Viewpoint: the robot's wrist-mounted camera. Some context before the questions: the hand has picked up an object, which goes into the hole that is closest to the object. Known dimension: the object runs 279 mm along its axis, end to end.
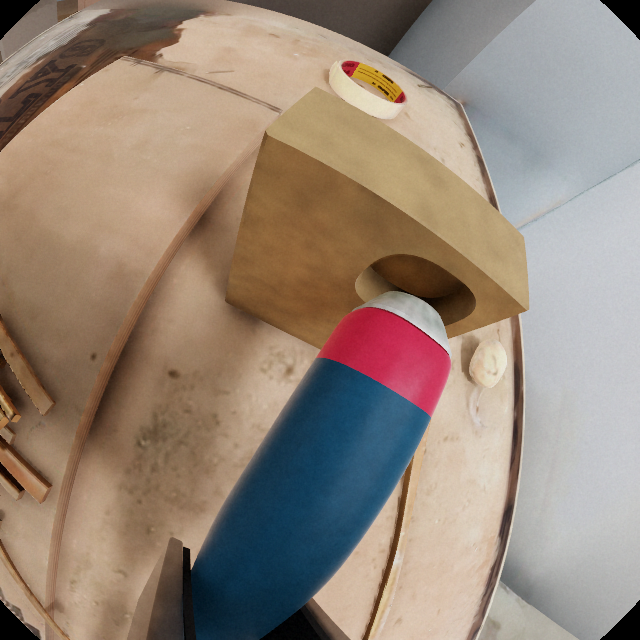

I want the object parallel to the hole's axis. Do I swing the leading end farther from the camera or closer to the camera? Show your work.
If it were straight, the object would be seen about 59° from end-on
It's seen about 65° from end-on
Its tail end leans 65 - 59 = 6° farther from the camera, so its leading end points closer to the camera
=> farther
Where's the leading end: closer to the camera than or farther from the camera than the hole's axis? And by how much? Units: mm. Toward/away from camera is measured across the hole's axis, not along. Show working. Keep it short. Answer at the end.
Leading end at (412, 308), hole at (413, 297)
Gap along the axis ≈ 6.3 mm
Pushed straight in, it lands at (416, 290)
Its miss has a component of 7.7 px closer to the camera
Scale that way ≈ 1.93 px/mm
Offset = 7.7 / 1.93 = 4.0 mm
=> closer, 4.0 mm
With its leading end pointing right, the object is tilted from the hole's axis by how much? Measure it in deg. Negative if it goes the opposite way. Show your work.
Leading end at (412, 308)
50 mm back along its center line: (320, 476)
If it were straight, that would be at (356, 495)
The difference has a component of 42.5 px left
At about 4.23 px/mm, that's 42.5 / 4.23 = 10.0 mm
Its tail end leans asin(10.0 / 50) = 12° that way, so its leading end points right
=> +12
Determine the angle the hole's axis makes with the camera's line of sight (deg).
57°
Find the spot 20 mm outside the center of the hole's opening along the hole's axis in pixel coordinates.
(398, 359)
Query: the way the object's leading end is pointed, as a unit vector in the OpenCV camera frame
[0.51, -0.83, 0.25]
